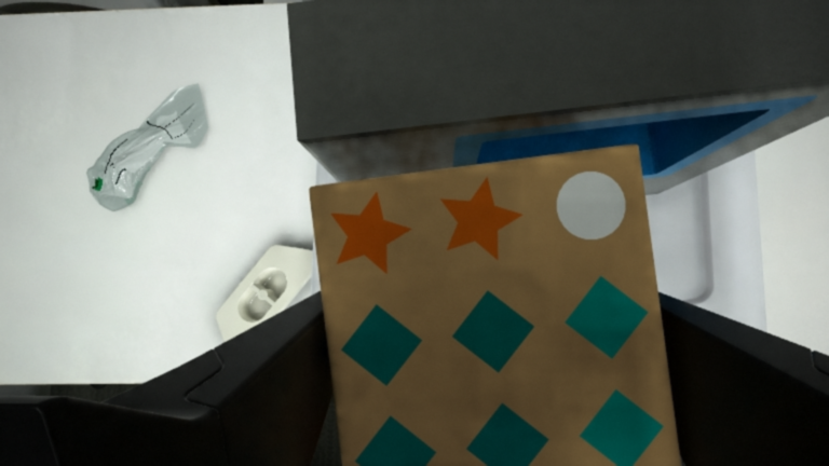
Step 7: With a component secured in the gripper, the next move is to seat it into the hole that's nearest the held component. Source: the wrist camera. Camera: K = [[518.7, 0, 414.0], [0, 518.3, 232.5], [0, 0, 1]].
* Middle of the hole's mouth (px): (586, 161)
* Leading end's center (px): (462, 180)
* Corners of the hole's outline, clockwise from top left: (481, 141), (776, 107), (655, 174), (468, 195)
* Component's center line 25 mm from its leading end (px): (475, 290)
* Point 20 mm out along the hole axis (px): (597, 236)
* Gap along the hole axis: 5.7 mm
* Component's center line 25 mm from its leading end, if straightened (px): (475, 290)
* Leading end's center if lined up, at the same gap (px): (589, 182)

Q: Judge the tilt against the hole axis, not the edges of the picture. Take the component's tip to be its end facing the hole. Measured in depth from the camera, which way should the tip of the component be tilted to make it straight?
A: Away from the camera

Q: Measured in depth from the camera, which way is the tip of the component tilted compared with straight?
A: Toward the camera

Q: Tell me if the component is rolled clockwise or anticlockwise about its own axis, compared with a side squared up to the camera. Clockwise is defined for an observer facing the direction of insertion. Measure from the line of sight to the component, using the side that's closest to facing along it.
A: Clockwise

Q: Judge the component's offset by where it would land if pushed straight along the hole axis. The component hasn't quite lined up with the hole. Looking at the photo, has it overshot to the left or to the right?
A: It has overshot to the left.

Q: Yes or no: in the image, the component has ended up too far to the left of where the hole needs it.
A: Yes

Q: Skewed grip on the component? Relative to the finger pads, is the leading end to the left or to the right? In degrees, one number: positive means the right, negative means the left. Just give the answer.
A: -6

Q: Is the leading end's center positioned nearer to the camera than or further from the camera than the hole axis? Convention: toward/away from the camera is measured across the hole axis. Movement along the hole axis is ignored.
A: Nearer

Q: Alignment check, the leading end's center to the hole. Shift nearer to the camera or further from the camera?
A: Further
